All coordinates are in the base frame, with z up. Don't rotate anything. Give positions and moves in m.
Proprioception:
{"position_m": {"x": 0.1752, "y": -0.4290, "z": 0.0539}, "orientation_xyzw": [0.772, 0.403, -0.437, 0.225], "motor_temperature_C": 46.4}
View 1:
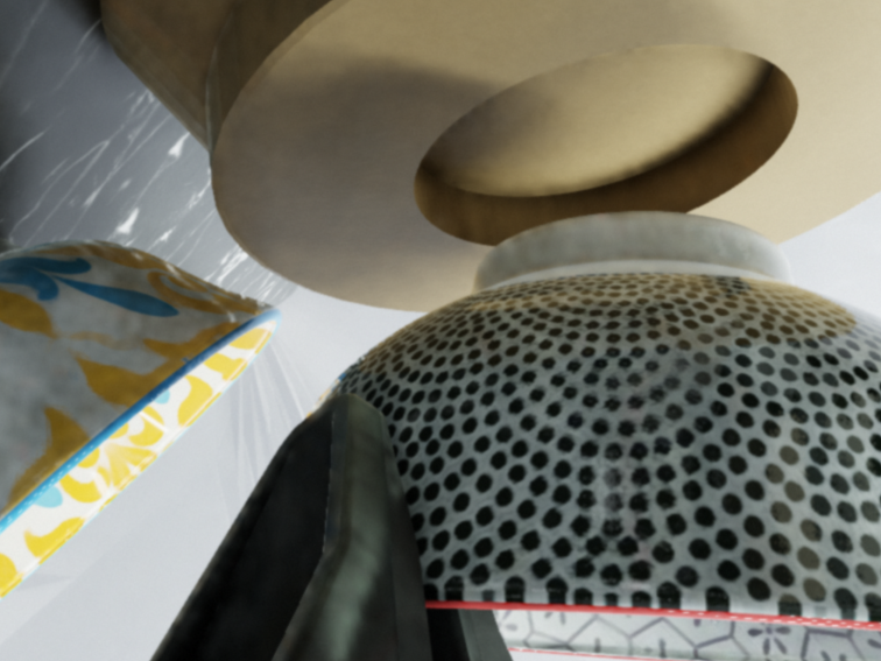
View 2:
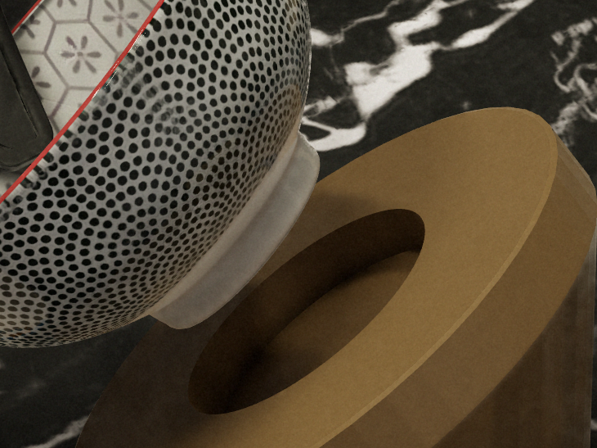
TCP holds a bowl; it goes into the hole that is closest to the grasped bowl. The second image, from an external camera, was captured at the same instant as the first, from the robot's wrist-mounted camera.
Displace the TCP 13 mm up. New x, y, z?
{"x": 0.1752, "y": -0.4290, "z": 0.0669}
